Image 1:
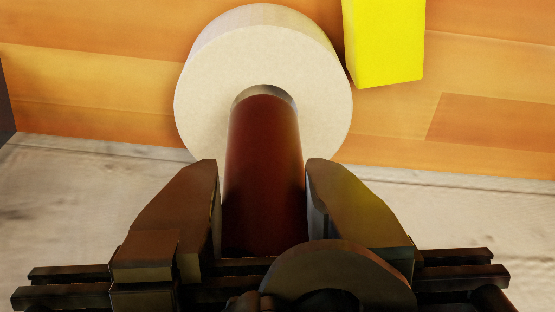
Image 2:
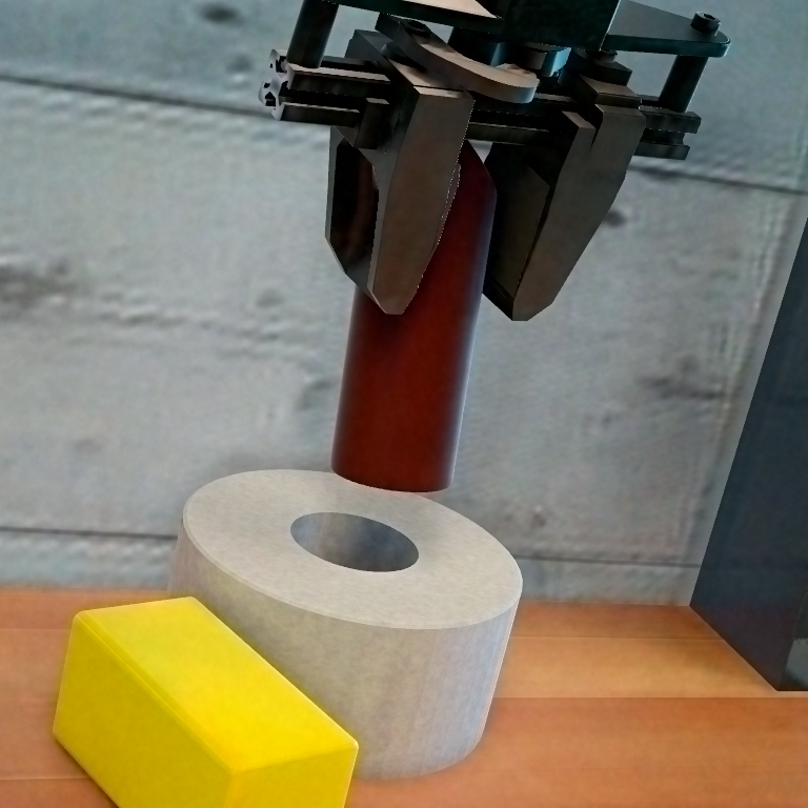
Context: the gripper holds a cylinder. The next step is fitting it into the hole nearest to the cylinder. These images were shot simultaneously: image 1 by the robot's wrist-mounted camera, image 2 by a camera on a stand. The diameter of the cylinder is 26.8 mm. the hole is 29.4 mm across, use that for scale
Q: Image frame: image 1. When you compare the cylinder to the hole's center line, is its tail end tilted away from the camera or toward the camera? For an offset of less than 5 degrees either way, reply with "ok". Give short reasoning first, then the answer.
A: Leading end at [263, 122]
50 mm back along its center line: [265, 223]
If it were straight, that would be at [264, 205]
The difference has a component of 19.1 px away from the camera
At about 2.63 px/mm, that's 19.1 / 2.63 = 7.3 mm
Its tail end leans asin(7.3 / 50) = 8° that way, so its leading end points toward the camera
Answer: away
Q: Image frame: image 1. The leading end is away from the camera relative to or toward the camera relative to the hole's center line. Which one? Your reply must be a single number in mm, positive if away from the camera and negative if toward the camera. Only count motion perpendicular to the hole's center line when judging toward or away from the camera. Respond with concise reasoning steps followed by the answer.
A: Image 1: leading end at [263, 122], hole at [263, 115]
Image 2: leading end at [390, 475], hole at [354, 541]
Let g be the gap along the axis, d the offset away from image 1's camera, and s the offset to the right in image 1
s ≈ -0.4 mm
In image 1 it looks 2.7 mm out along the axis: 0.46 g + 0.89 d = 2.7
In image 2 it looks 15.6 mm out along the axis: 0.92 g + 0.33 d - 0.22 s = 15.6
Solving: g = 19.4 mm, d = -7.0 mm
Answer: -7.0
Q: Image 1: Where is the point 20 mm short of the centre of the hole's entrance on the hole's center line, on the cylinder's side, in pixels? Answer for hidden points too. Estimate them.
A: [264, 139]
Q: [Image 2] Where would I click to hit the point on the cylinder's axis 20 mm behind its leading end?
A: [403, 386]
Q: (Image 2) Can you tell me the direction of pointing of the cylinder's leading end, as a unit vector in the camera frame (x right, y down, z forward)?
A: [-0.14, 0.97, 0.21]
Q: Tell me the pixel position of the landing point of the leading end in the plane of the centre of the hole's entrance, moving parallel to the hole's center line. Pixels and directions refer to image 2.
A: [371, 555]
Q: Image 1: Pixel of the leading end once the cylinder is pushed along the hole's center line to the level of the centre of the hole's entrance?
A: [262, 100]
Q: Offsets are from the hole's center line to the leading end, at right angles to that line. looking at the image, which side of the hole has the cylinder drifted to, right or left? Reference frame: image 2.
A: right
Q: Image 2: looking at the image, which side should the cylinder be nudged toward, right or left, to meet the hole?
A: left
